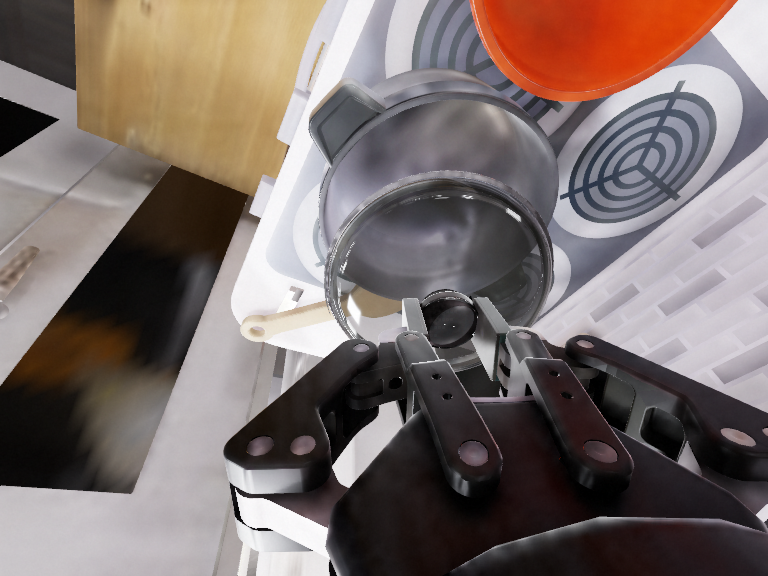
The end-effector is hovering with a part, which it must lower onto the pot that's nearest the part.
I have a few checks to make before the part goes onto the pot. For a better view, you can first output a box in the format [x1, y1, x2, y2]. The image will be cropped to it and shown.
[230, 10, 640, 420]
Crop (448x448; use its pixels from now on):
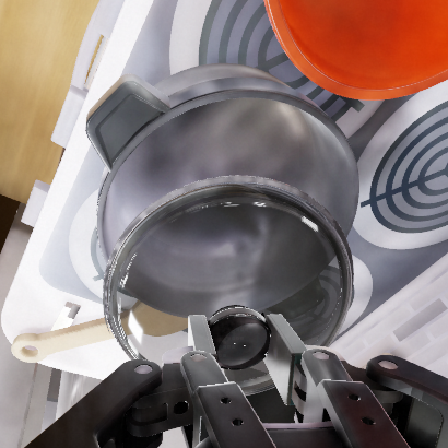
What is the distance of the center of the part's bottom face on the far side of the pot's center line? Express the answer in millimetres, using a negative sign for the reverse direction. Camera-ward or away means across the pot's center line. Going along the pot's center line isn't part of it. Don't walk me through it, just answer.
28.7
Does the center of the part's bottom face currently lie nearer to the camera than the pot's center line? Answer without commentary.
No
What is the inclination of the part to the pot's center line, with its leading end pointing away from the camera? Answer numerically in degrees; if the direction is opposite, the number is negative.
13
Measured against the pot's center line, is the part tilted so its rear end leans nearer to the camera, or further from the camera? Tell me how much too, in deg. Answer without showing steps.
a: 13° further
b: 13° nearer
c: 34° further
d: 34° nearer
b
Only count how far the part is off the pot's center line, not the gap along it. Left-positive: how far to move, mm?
-8.1 mm
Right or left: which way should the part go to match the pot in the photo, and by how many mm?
Right, 8.1 mm
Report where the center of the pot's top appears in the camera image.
(224, 230)
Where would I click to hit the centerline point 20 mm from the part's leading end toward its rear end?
(232, 322)
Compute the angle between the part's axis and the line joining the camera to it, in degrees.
33
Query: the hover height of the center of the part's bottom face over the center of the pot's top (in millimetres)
15.7
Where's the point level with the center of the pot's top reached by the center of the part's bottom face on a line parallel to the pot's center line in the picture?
(220, 278)
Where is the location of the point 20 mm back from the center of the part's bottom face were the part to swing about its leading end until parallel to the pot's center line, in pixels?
(234, 329)
